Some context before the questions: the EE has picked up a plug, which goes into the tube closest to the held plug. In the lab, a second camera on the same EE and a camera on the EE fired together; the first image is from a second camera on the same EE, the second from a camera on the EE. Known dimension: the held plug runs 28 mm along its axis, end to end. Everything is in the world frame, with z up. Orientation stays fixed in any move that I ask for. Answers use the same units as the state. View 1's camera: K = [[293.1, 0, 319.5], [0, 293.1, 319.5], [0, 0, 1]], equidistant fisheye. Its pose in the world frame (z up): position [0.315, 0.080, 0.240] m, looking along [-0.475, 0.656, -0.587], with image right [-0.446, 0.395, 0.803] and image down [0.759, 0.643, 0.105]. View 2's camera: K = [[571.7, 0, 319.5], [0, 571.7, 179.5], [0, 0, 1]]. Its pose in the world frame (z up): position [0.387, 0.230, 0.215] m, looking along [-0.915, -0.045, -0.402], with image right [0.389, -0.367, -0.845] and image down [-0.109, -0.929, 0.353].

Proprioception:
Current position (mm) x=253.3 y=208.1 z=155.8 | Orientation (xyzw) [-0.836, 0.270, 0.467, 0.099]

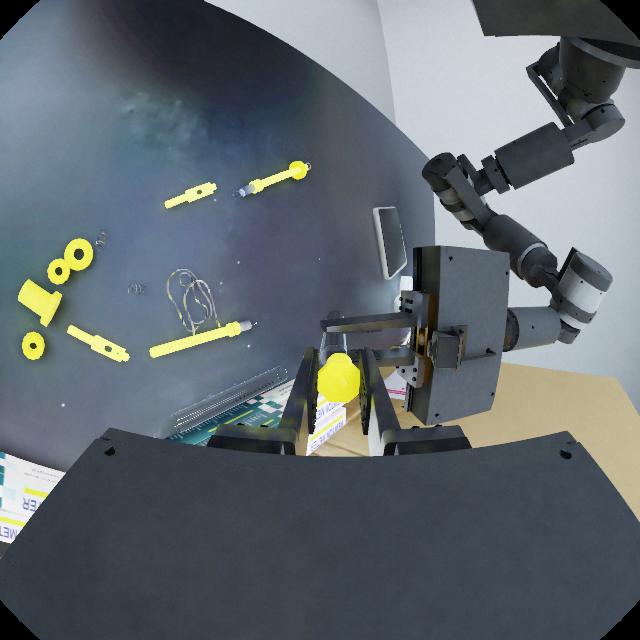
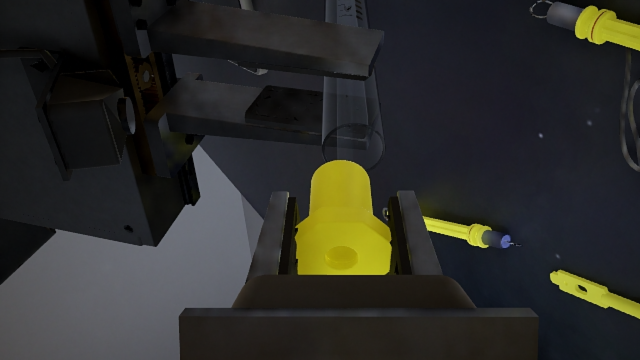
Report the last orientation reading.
[-0.836, 0.270, 0.467, 0.099]
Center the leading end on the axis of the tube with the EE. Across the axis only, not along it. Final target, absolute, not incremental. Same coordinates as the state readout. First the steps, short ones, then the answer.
Now at x=253.3 y=208.1 z=155.8
Move by x=1.8 y=-1.4 z=-3.4
x: 253.3 + 1.8 = 255.1
y: 208.1 - 1.4 = 206.7
z: 155.8 - 3.4 = 152.4
Final answer: x=255.1 y=206.7 z=152.4
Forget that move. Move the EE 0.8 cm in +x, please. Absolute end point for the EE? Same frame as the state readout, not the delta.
x=261.3 y=208.1 z=155.8
